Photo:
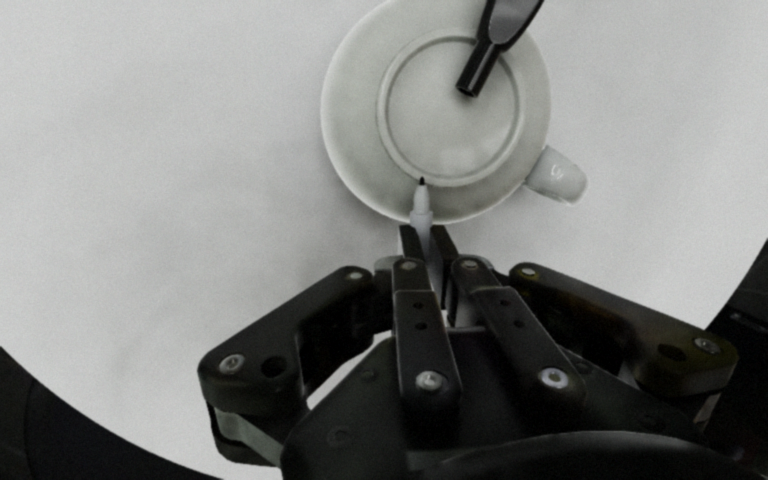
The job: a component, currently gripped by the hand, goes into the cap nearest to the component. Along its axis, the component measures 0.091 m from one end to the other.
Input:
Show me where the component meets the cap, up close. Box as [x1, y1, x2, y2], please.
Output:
[350, 60, 550, 260]
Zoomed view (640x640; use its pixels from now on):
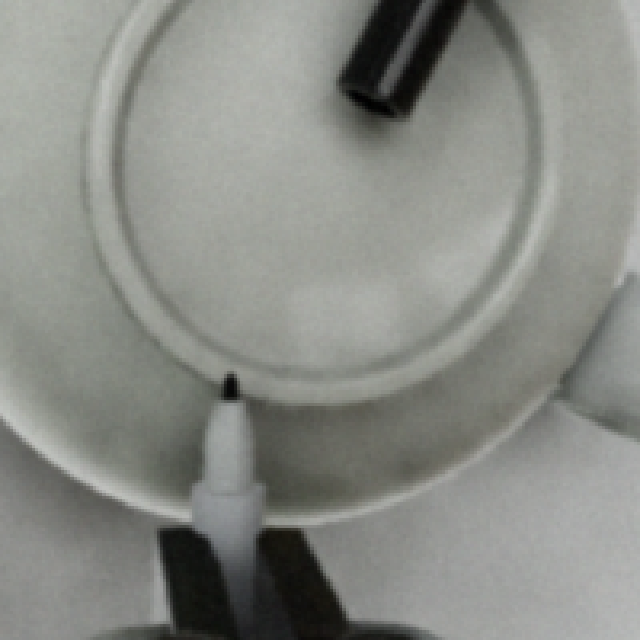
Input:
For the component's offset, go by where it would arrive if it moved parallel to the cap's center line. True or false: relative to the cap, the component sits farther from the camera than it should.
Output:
True
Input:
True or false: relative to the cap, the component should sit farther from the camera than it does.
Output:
False
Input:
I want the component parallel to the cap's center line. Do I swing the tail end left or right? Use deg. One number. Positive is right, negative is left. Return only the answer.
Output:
-26
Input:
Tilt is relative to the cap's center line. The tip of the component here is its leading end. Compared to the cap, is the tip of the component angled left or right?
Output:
Left.
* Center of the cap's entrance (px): (371, 102)
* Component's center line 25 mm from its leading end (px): (226, 550)
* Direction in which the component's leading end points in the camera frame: [0.00, -0.96, -0.29]
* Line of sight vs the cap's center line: 78°
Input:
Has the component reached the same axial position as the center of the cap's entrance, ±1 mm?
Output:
No
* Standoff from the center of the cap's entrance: 36.7 mm
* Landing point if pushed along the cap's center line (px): (366, 109)
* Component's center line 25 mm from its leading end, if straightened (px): (146, 534)
